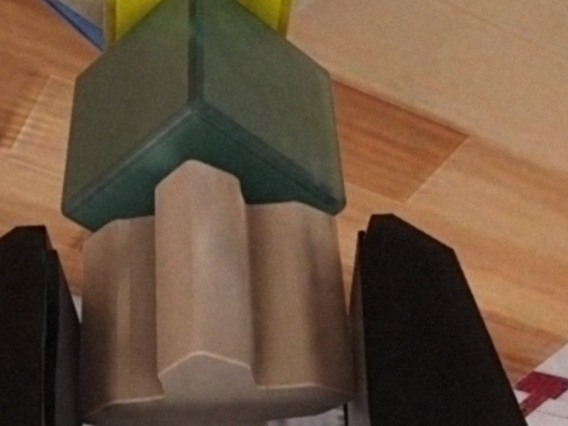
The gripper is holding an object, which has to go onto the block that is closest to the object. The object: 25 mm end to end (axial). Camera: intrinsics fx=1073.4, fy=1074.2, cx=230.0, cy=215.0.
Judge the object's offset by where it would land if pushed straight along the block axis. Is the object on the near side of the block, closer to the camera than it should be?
Yes
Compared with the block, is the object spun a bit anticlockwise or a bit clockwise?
anticlockwise
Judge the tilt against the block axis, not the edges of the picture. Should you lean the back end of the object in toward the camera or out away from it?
toward
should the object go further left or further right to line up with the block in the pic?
further left
